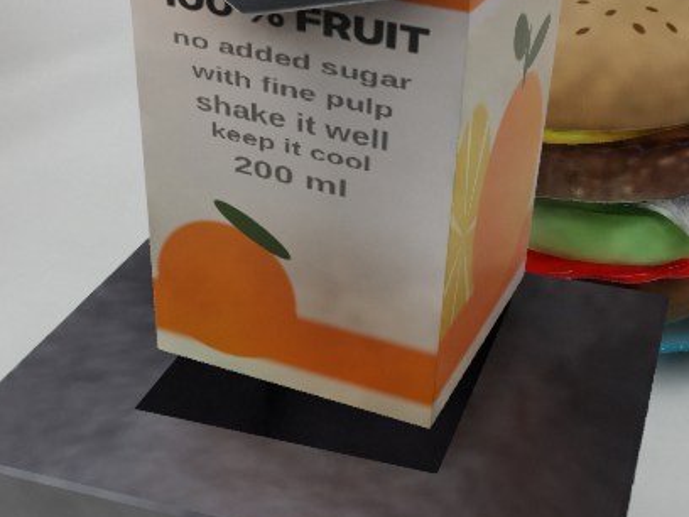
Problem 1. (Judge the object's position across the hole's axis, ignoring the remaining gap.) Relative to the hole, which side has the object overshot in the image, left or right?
Right
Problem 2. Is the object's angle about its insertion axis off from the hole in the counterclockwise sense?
No.
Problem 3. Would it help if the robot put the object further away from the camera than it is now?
No
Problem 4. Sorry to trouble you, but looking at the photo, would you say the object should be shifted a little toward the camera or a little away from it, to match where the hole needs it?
toward
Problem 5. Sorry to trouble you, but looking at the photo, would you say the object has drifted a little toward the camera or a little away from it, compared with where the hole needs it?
away
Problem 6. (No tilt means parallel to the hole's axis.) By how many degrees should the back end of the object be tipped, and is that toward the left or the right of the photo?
2.2°, toward the left.
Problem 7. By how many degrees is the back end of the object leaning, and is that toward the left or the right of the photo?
2.2°, toward the right.
